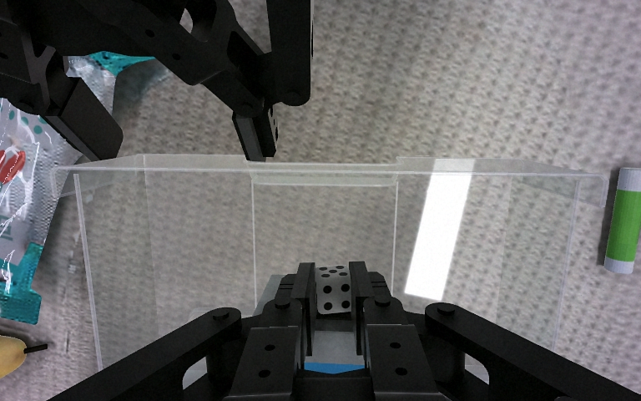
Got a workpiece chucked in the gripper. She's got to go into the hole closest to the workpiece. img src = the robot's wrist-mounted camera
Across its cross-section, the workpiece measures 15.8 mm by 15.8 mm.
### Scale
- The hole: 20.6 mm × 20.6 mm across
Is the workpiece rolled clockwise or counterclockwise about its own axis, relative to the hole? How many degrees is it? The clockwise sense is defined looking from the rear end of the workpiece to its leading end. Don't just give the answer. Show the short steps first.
Across its leading end, its midline runs from (316, 307) to (351, 303)
Matched to the hole, that would run from (316, 305) to (351, 305)
So it's rolled about 10° counterclockwise
Answer: counterclockwise, 10°
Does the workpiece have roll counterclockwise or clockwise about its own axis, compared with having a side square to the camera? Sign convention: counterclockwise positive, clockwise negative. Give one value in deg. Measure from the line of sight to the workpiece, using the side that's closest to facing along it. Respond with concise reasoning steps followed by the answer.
Across its leading end, its midline runs from (316, 307) to (351, 303)
Square to the camera, that would run from (316, 305) to (351, 304)
So it's rolled about 9° counterclockwise
Answer: +9
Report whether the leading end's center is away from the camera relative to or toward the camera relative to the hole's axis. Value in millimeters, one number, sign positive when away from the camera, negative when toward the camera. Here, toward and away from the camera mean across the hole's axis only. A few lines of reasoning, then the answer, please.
Leading end at (334, 305), hole at (337, 306)
Gap along the axis ≈ 4.4 mm
Pushed straight in, it lands at (333, 314)
Its miss has a component of 8.6 px toward the camera
Scale that way ≈ 1.11 px/mm
Offset = 8.6 / 1.11 = 7.7 mm
Answer: -7.7
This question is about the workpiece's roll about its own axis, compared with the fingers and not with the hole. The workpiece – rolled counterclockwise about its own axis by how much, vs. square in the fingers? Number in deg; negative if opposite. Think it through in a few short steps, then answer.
Across its leading end, its midline runs from (316, 307) to (351, 303)
Square in the fingers, that would run from (316, 305) to (351, 304)
So it's rolled about 9° counterclockwise
Answer: +9
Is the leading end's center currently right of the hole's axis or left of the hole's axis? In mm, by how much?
left, 1.6 mm
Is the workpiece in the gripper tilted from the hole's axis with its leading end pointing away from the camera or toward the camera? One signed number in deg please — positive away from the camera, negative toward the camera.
+1
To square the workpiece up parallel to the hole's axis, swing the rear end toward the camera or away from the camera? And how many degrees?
away, 1°
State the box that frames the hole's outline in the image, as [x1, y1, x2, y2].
[313, 295, 361, 318]
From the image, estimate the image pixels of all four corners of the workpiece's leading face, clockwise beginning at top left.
(314, 298), (347, 295), (355, 312), (318, 316)
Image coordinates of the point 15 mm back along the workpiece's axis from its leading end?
(333, 273)
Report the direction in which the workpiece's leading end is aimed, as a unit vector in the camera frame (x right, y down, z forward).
[0.04, 0.98, 0.21]
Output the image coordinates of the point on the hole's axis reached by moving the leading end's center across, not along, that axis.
(337, 297)
